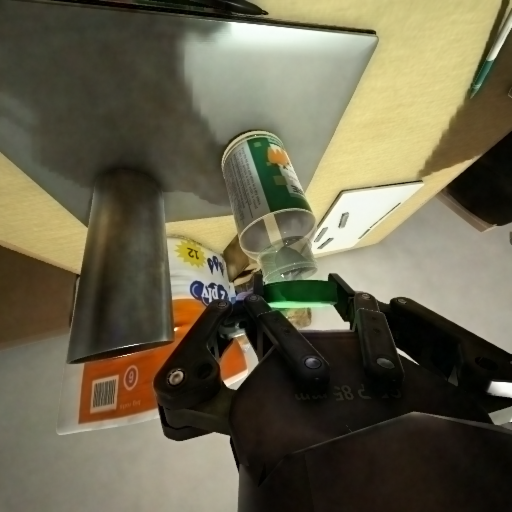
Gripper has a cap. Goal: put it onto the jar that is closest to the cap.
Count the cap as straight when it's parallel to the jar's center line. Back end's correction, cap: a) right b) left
a

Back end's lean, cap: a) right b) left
b

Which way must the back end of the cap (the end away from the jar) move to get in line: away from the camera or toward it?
Toward it

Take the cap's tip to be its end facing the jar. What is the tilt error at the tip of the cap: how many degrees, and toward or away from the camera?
2° toward the camera

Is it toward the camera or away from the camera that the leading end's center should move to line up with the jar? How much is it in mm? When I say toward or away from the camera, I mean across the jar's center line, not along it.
Unclear from this view: somewhere between 9.0 mm away and 25.0 mm away. A closer look or another angle would help.
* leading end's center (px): (297, 287)
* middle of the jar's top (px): (291, 277)
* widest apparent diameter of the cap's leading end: 76 px
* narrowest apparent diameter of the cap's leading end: 12 px
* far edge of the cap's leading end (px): (298, 292)
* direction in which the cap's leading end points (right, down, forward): [-0.01, -0.95, 0.32]
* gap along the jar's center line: 14.7 mm
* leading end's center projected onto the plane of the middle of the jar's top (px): (291, 270)
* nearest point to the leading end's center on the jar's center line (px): (296, 292)
